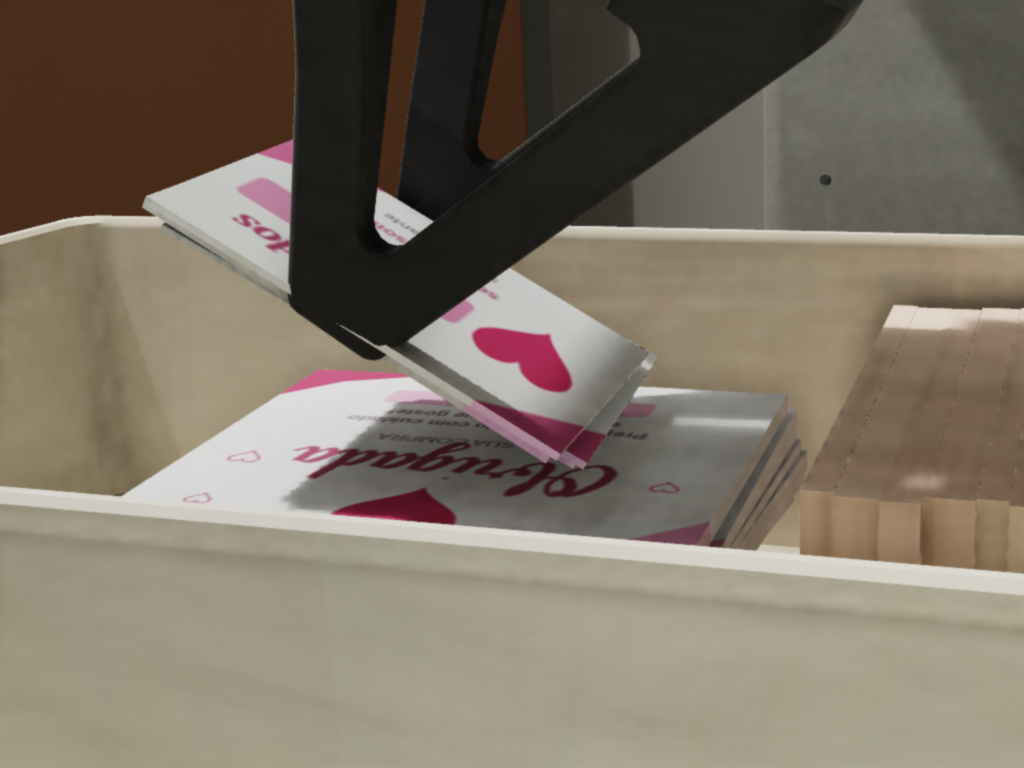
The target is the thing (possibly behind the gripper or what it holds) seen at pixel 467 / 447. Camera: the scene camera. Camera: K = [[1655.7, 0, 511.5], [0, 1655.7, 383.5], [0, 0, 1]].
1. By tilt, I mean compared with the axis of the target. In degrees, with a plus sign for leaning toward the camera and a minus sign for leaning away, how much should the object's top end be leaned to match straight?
-13.2°
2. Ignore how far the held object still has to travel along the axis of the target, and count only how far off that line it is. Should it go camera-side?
Yes.
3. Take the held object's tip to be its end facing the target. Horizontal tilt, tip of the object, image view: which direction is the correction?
Right
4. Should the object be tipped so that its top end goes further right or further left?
left
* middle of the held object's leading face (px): [424, 301]
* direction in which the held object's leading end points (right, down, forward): [-0.43, 0.80, 0.43]
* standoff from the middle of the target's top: 21.8 mm
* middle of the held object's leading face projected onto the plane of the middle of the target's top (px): [434, 443]
